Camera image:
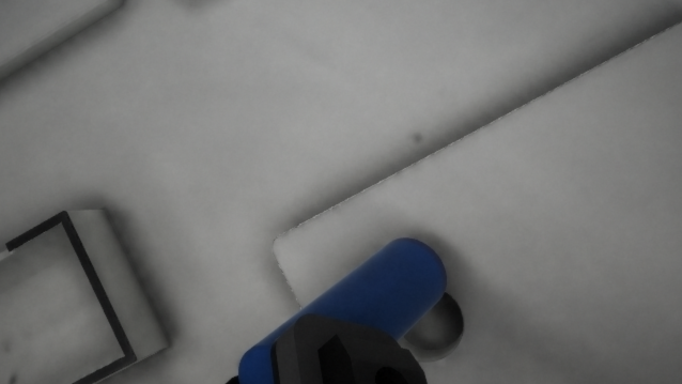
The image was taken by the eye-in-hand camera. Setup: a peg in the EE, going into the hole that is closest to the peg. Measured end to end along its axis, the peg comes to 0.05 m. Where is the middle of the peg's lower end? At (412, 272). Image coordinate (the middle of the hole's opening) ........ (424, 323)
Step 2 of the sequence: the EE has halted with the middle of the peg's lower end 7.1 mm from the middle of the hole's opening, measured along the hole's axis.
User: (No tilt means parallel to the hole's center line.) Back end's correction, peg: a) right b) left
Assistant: a
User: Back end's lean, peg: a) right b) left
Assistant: b
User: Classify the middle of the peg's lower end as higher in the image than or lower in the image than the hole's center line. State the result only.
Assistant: higher
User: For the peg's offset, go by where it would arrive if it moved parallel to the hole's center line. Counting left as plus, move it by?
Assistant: -2 mm
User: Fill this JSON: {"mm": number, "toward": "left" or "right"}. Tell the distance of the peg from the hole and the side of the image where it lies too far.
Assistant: {"mm": 2, "toward": "left"}
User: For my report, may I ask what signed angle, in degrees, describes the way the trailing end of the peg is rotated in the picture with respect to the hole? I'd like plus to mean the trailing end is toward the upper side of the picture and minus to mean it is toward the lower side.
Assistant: -17.9°
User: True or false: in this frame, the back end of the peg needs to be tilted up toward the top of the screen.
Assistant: True
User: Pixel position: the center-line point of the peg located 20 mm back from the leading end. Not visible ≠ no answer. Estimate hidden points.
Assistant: (367, 312)
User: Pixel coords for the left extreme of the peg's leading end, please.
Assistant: (379, 266)
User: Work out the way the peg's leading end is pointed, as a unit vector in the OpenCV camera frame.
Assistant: [0.52, -0.31, 0.80]
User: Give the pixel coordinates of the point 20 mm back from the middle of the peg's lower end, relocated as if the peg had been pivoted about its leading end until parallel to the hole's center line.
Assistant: (401, 282)
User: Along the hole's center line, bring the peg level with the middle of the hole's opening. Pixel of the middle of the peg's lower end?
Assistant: (416, 269)
